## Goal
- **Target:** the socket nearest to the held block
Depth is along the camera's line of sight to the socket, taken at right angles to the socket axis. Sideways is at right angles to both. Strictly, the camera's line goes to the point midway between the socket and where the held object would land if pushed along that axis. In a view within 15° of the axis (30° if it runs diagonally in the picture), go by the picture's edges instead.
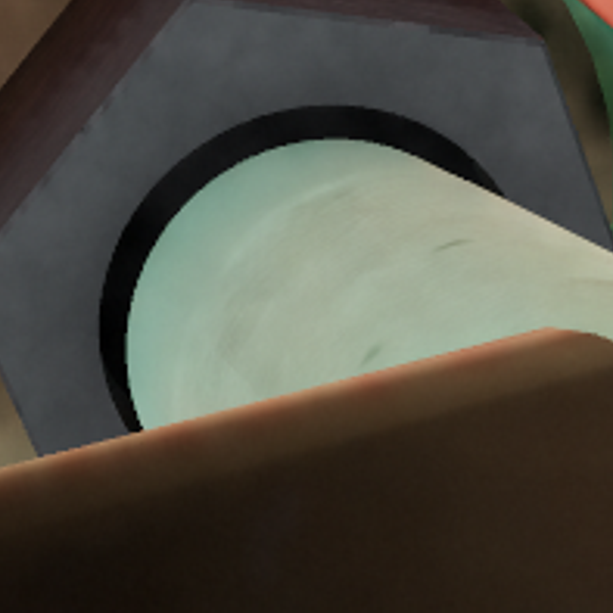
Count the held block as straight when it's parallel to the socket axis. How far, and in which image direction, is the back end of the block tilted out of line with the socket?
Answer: 6° to the right
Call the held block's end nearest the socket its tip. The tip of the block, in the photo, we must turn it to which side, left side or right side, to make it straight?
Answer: right
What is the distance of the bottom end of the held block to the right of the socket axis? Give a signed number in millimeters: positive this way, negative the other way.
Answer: -0.5
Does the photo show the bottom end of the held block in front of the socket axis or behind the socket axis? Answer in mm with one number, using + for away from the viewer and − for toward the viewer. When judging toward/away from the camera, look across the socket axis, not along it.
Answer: -0.3
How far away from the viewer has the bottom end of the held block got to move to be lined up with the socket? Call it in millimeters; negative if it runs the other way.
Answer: +0.3
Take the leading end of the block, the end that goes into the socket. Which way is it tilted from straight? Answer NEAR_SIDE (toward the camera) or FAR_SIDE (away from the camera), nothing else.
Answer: FAR_SIDE
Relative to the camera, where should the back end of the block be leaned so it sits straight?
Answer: Away from the camera
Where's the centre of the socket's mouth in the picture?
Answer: [321, 318]
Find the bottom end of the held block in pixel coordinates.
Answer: [326, 338]
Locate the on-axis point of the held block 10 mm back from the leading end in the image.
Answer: [351, 360]
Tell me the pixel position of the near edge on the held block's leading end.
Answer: [226, 166]
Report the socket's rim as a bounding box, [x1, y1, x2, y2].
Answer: [99, 106, 533, 520]
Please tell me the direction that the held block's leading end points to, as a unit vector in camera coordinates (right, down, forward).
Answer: [-0.33, -0.15, 0.93]
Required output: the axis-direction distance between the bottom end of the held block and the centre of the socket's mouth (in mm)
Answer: 5.6 mm
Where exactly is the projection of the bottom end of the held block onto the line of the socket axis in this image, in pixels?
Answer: [333, 338]
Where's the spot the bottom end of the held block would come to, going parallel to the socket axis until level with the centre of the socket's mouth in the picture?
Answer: [315, 318]
